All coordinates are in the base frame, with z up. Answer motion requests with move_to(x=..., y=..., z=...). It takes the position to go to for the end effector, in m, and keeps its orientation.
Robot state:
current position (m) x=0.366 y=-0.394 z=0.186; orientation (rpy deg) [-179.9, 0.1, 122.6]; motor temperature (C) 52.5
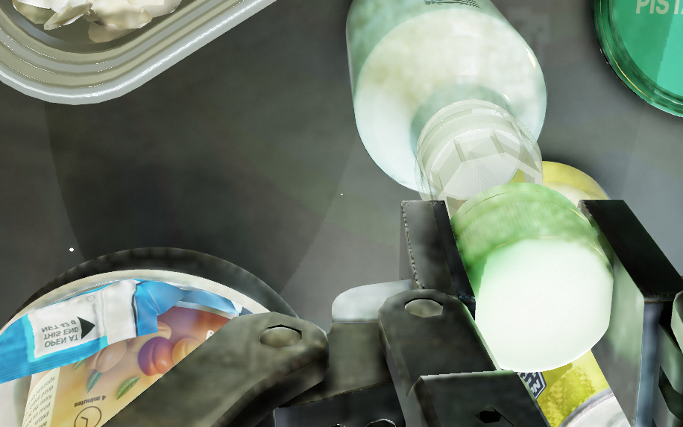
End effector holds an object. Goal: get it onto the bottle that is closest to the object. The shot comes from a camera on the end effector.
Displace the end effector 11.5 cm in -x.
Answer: move_to(x=0.251, y=-0.394, z=0.186)
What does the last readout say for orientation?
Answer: [-179.9, 0.1, 122.6]
